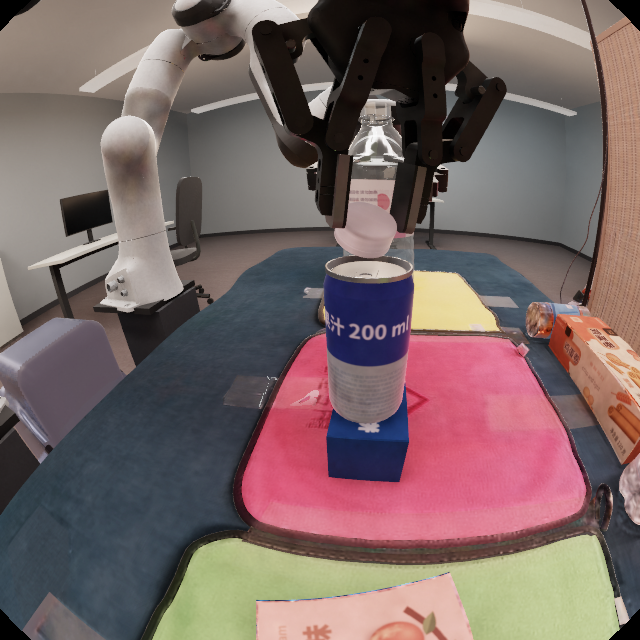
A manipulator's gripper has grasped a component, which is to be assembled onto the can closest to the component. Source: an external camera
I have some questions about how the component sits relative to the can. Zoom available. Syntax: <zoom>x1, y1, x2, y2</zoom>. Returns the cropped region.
<zoom>290, 170, 450, 330</zoom>
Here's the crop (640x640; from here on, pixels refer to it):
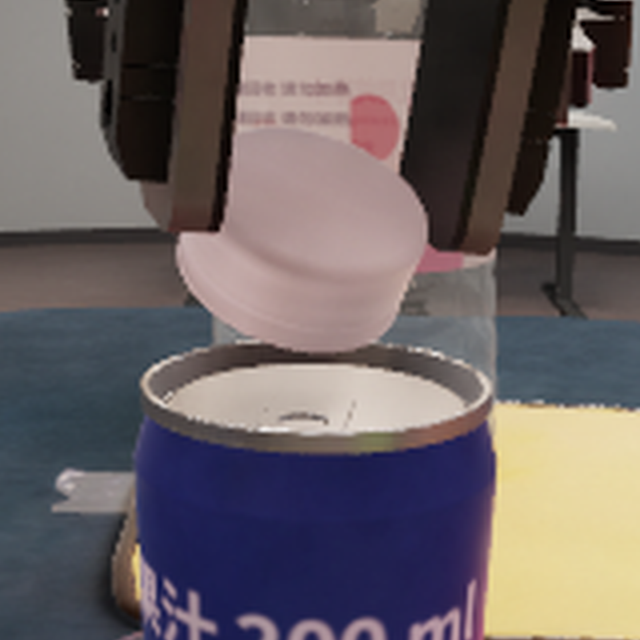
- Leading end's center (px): [288, 272]
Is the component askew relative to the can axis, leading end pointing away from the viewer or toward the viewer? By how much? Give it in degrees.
Away, 29.1 degrees
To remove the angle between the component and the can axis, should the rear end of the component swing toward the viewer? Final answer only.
No
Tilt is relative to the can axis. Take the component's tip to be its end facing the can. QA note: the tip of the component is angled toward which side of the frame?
Left
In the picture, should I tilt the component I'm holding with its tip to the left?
No
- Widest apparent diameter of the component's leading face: 229 px
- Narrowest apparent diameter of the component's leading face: 138 px
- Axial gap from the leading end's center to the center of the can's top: 18 mm
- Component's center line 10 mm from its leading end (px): [308, 219]
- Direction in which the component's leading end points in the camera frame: [-0.17, 0.54, 0.82]
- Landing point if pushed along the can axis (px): [289, 393]
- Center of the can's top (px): [316, 395]
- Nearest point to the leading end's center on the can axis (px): [316, 274]
